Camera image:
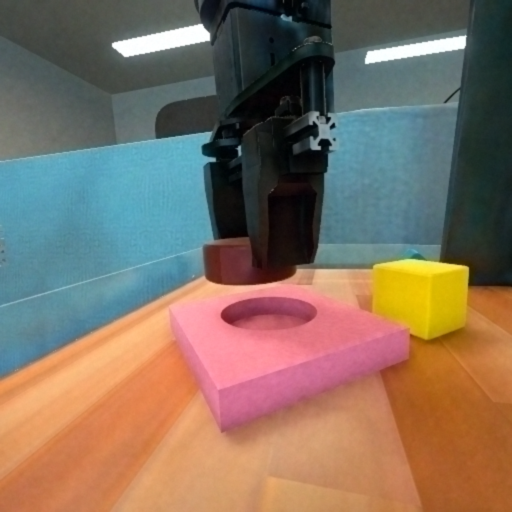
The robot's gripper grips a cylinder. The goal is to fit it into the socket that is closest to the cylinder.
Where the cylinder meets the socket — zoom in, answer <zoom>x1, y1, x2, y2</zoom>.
<zoom>170, 180, 420, 430</zoom>
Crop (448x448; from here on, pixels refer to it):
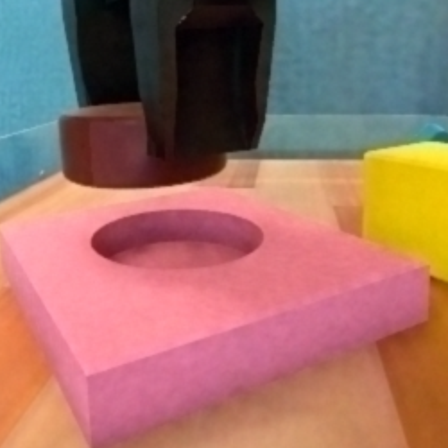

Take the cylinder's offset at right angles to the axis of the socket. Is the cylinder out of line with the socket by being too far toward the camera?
No

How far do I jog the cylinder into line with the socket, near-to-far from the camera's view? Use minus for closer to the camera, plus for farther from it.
-3.1 mm

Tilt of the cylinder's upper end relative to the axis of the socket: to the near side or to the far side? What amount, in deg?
far side, 1 deg

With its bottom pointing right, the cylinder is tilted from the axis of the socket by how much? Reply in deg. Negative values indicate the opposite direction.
1
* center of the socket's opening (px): (176, 234)
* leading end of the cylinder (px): (145, 171)
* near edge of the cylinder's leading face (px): (143, 191)
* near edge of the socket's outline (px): (181, 269)
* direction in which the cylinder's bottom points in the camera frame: [0.06, 0.99, 0.14]
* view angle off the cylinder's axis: 78 deg
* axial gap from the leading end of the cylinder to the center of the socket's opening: 16.3 mm
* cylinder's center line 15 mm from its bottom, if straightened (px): (142, 113)
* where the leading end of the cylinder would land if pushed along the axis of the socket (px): (148, 231)
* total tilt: 1 deg
